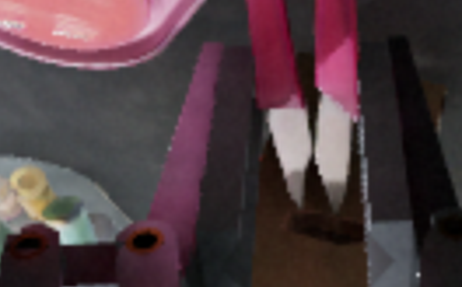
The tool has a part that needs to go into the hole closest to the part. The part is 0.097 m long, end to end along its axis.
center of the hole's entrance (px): [329, 228]
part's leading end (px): [319, 214]
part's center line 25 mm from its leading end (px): [312, 134]
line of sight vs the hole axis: 22 degrees
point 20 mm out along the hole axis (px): [326, 197]
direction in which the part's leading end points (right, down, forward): [0.03, 0.77, 0.64]
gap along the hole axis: 5.5 mm
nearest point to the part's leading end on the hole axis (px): [328, 220]
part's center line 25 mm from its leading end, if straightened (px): [315, 172]
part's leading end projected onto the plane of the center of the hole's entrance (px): [320, 222]
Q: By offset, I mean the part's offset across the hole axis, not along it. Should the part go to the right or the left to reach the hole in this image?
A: The right
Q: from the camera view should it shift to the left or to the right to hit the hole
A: to the right
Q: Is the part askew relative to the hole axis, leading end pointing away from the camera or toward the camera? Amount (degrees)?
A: 27 degrees toward
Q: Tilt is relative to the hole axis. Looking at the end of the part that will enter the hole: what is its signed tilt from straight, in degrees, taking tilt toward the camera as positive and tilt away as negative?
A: 27°
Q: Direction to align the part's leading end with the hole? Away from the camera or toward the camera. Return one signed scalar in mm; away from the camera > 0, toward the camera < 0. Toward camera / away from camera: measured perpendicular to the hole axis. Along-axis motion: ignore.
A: -1.8
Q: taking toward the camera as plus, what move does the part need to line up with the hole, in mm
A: +1.8 mm
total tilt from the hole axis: 27 degrees
